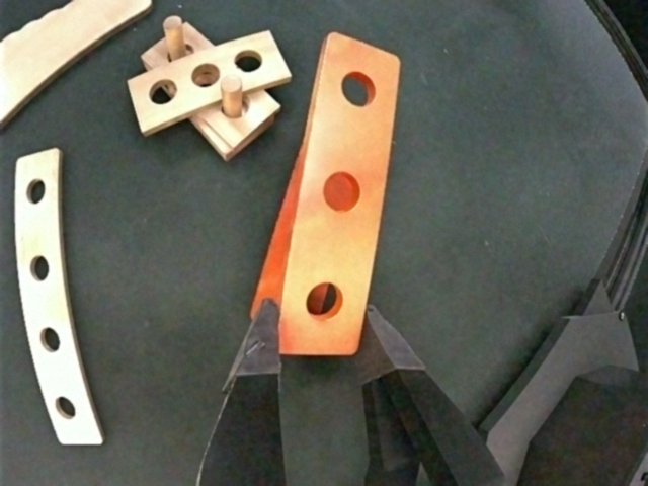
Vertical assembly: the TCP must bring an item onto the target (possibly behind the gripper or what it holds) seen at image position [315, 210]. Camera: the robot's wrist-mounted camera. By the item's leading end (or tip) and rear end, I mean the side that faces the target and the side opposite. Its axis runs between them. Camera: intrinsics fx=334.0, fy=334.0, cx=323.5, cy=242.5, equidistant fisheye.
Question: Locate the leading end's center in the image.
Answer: x=338, y=194

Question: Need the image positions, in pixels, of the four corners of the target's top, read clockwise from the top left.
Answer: x=318, y=96, x=374, y=118, x=314, y=337, x=248, y=320

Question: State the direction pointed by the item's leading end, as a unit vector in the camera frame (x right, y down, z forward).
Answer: [-0.35, -0.12, 0.93]

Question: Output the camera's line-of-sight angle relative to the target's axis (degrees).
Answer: 15 deg

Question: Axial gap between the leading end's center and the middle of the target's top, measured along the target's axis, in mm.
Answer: Unclear when looking along the axis: roughly 27 to 43 mm. A look from the side would help.

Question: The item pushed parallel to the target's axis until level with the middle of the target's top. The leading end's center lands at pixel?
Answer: x=315, y=211

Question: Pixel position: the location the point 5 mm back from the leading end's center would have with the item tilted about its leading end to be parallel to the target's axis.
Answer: x=342, y=191

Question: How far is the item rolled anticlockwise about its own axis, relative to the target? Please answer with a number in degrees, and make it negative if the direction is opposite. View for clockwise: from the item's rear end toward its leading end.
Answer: 9

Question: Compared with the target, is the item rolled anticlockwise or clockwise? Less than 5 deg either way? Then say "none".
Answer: anticlockwise

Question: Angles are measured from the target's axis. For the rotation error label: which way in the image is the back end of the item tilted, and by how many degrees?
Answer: Right, 8°

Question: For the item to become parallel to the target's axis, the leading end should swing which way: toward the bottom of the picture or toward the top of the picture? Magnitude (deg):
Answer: down, 10 deg

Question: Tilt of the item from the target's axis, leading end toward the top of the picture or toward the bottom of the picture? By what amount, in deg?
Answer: up, 10 deg
